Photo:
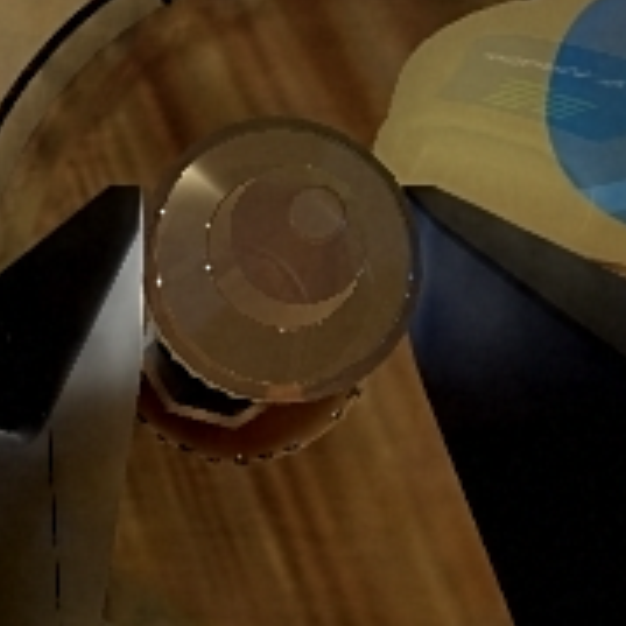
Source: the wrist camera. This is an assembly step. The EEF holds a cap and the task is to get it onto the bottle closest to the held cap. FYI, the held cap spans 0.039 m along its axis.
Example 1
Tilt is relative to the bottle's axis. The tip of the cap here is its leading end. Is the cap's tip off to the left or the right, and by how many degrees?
The left, 8°
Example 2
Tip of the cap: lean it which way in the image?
Right
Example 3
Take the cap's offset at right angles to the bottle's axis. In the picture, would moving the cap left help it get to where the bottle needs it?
Yes
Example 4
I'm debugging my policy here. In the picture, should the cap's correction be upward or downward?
Downward
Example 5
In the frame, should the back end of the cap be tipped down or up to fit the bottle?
down
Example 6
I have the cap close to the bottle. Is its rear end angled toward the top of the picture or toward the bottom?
Top
